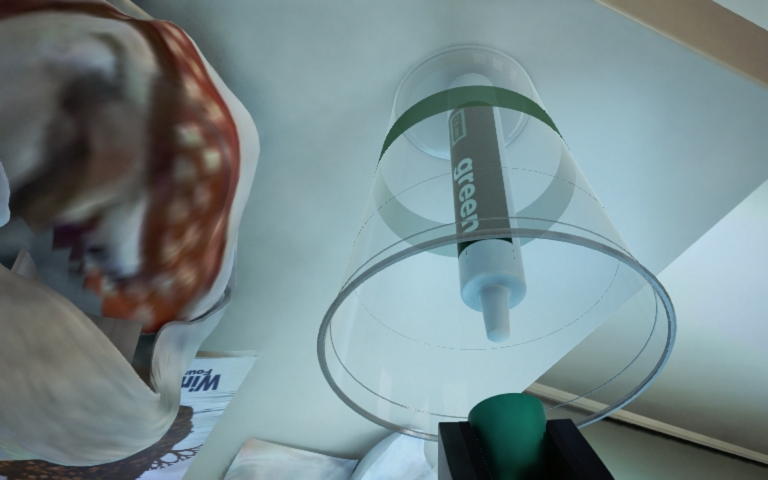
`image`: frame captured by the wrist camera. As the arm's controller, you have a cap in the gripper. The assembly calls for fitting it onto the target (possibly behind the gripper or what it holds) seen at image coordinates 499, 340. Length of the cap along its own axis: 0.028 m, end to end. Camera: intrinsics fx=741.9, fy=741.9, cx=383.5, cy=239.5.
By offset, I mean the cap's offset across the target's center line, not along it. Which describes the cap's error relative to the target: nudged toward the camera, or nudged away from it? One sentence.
It's nudged toward the camera.

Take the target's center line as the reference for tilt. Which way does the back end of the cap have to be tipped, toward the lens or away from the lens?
Toward the lens

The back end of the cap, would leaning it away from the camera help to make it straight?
No

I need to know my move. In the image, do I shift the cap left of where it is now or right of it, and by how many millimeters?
Right of it, 1 mm
